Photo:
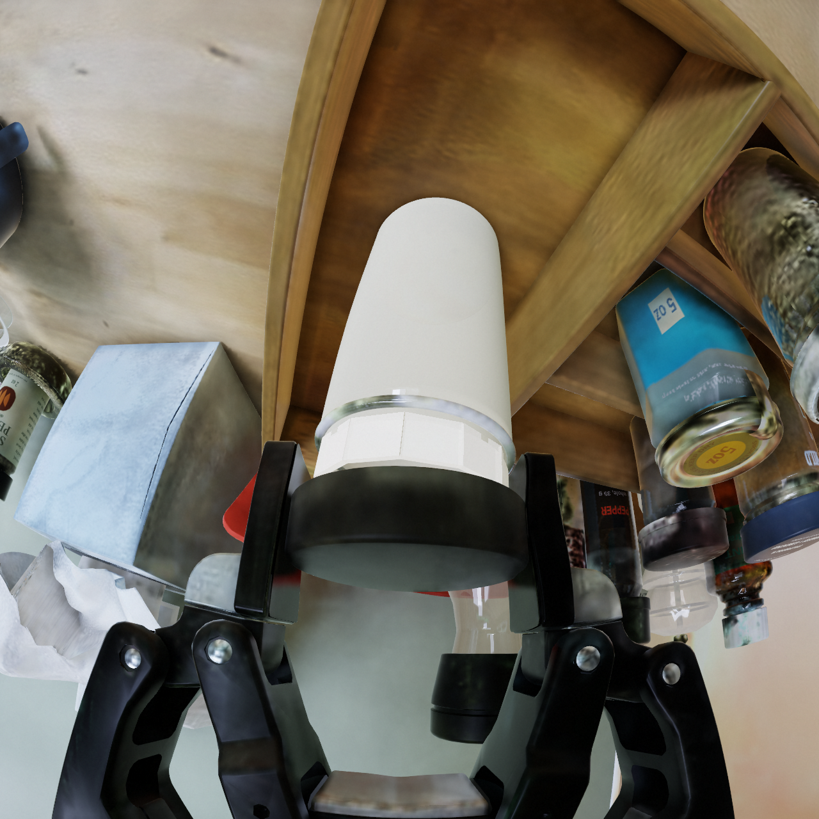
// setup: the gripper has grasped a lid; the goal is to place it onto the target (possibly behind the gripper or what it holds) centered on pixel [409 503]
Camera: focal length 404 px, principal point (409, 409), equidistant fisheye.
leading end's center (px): (408, 515)
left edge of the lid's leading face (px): (294, 508)
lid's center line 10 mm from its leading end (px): (406, 559)
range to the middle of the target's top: 9.2 cm
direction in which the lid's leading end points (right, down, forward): [0.03, -0.82, 0.57]
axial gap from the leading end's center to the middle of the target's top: 3.5 mm
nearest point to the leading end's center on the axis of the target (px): (408, 518)
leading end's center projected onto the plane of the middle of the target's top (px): (409, 500)
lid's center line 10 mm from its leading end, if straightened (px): (403, 558)

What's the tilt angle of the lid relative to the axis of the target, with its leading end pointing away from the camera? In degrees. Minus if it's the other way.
-0.7

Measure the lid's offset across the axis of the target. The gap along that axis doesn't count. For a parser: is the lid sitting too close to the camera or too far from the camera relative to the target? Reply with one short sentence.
It is too close to the camera.

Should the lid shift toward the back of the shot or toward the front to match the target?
Toward the back
